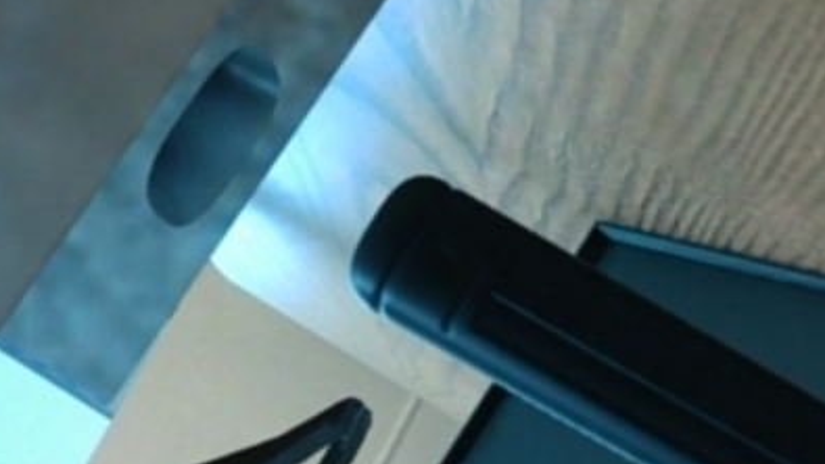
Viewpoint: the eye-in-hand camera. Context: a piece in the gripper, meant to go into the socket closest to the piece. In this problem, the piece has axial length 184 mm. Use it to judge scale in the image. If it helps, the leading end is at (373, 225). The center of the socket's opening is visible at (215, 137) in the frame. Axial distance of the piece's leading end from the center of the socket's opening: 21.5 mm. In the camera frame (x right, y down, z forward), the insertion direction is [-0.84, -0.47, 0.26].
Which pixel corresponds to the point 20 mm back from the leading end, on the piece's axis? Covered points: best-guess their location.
(531, 316)
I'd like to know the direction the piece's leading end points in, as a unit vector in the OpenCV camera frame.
[-0.86, -0.49, 0.12]
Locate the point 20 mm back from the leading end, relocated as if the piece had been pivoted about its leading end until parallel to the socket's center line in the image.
(527, 312)
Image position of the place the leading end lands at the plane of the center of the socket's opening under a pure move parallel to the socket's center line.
(217, 137)
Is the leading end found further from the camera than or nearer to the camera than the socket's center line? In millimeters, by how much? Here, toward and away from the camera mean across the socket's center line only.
0 mm
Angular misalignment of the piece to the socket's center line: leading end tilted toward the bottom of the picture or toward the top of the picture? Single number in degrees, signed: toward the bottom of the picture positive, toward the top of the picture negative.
0
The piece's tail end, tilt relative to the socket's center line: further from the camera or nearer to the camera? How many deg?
8 deg further
